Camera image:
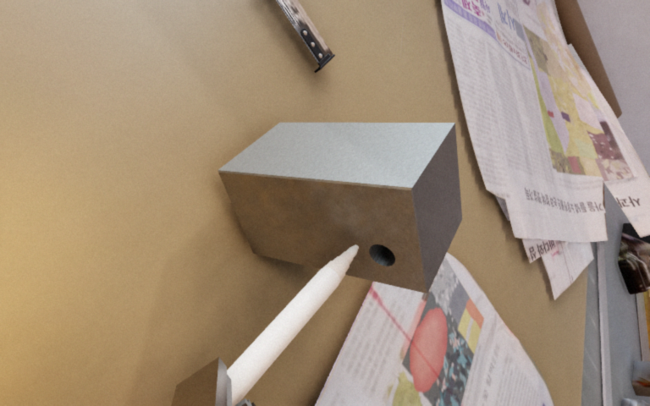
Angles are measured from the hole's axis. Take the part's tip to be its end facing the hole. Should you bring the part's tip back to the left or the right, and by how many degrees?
The left, 5°
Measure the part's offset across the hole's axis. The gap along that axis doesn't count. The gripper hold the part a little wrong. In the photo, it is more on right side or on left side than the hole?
Left side
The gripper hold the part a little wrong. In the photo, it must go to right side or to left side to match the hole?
Right side
